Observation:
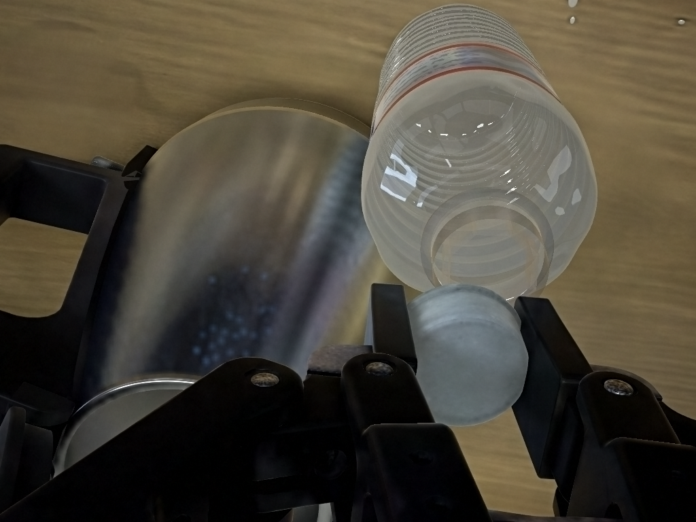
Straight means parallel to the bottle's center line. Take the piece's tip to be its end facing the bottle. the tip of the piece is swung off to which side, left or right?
left
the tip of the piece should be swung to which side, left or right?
right
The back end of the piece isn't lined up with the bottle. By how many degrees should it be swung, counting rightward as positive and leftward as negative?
-5°
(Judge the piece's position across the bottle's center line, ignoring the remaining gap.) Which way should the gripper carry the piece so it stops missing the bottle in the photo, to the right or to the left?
It should carry it to the right.
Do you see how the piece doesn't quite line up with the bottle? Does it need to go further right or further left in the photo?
It needs to go further right.
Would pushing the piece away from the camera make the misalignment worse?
Yes
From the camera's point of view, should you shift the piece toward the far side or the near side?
The near side
